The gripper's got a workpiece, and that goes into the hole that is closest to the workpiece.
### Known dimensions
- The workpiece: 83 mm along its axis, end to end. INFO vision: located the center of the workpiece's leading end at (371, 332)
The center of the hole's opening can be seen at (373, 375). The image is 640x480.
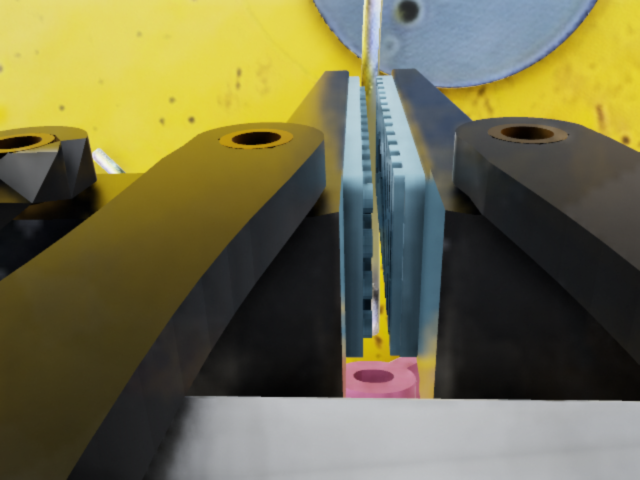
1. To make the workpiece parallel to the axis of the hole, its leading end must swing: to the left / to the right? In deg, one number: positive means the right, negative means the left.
0
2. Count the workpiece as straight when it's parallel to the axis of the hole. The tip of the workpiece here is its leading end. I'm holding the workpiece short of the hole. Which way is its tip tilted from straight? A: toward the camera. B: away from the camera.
B
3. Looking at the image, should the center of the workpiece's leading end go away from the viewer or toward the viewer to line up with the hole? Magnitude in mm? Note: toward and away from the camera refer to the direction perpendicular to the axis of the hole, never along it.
3.8 mm toward
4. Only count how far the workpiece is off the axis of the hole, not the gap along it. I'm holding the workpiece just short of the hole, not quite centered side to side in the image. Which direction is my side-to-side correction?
Rightward.
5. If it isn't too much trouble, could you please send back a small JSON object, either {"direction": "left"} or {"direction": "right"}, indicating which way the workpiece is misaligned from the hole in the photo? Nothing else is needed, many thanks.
{"direction": "left"}
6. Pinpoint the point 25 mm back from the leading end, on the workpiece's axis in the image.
(373, 233)
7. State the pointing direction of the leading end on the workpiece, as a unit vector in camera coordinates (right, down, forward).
[0.02, 0.91, 0.42]
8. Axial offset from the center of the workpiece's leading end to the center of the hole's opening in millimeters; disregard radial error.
9.0 mm
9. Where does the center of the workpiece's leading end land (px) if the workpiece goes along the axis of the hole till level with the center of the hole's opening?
(370, 369)
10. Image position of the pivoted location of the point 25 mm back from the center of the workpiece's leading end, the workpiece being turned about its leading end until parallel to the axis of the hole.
(374, 225)
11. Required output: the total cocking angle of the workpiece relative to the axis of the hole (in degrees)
16
